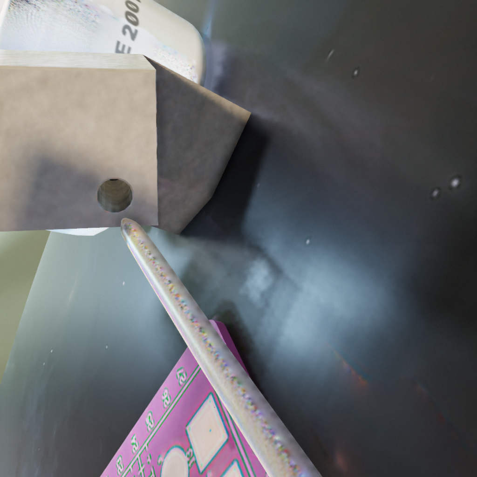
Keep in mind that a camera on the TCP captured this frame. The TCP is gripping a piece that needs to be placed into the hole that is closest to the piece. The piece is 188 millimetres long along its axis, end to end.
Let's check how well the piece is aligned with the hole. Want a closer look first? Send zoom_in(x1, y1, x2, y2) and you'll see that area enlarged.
zoom_in(0, 120, 220, 340)
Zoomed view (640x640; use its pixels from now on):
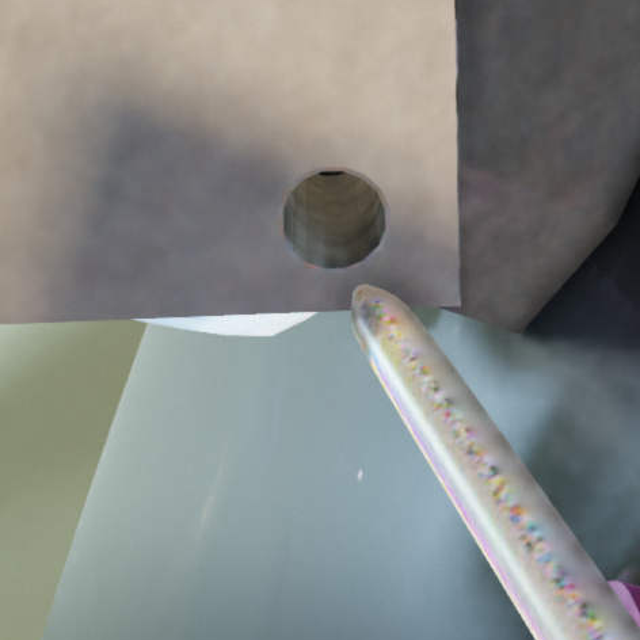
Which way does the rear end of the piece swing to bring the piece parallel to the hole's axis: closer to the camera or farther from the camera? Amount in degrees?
Closer, 11°
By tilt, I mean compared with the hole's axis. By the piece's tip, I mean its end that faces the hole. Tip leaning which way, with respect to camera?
Toward the camera.
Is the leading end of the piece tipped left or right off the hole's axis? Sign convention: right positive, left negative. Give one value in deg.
-15
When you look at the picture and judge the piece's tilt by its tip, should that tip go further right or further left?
The tip should go further right.
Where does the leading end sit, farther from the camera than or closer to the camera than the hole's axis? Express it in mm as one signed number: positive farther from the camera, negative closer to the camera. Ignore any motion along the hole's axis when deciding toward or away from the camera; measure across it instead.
-0.5
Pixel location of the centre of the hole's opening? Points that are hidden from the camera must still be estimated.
(333, 220)
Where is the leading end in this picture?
(361, 290)
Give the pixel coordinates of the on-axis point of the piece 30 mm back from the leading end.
(546, 587)
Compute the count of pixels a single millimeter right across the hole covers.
14.1
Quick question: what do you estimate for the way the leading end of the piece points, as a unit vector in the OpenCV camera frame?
[-0.46, -0.51, 0.72]
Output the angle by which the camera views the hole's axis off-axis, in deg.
18°
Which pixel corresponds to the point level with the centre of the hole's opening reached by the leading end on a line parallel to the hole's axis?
(354, 212)
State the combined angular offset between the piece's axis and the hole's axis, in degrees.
18°
